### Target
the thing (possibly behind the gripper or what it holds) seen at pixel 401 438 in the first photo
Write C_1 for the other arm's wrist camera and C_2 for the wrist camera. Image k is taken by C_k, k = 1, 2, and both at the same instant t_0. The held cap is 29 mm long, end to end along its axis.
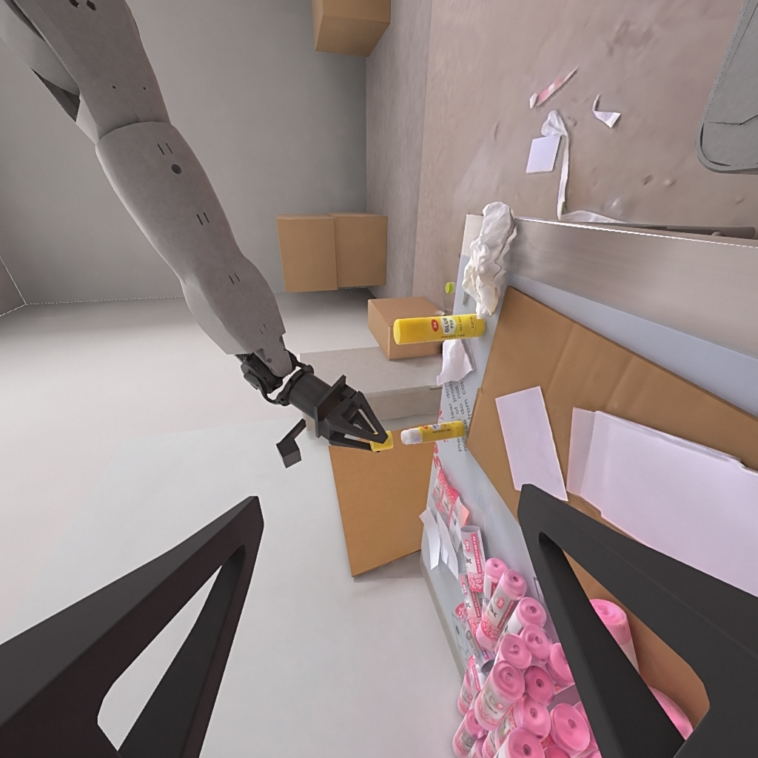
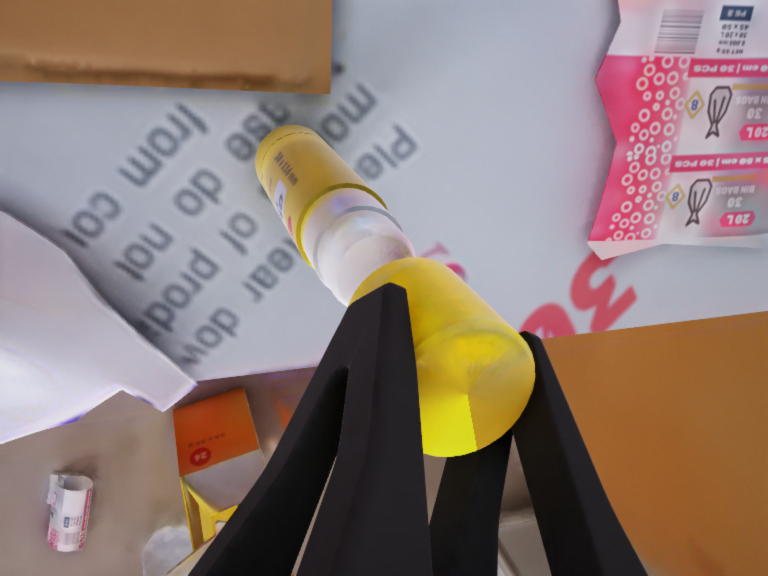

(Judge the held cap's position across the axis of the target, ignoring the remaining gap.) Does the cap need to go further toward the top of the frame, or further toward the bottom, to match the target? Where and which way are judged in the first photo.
Further toward the bottom

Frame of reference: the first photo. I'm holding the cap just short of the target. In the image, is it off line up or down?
up

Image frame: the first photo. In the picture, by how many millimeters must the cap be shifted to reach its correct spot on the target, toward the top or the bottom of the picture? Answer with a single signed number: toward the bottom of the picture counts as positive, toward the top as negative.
+1 mm

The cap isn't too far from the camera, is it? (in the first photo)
Yes, it is.

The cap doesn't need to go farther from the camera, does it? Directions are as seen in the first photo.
No, it doesn't.

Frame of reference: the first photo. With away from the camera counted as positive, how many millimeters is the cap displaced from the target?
2 mm
